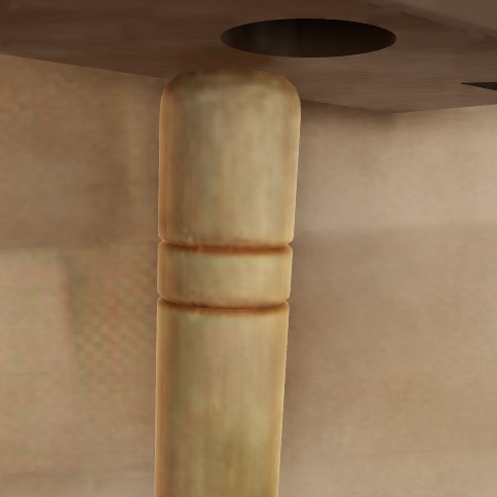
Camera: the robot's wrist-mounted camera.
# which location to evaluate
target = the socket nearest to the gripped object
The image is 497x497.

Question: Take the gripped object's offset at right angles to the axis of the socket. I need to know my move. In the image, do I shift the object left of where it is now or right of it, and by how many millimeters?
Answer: Right of it, 8 mm
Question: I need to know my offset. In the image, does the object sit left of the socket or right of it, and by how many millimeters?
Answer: Left of it, 8 mm
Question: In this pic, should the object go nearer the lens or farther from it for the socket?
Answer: Nearer
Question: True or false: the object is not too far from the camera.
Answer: False
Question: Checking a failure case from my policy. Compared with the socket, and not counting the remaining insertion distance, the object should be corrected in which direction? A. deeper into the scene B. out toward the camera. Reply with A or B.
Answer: B
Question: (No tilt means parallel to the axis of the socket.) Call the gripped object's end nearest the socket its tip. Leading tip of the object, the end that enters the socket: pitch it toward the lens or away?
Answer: Away
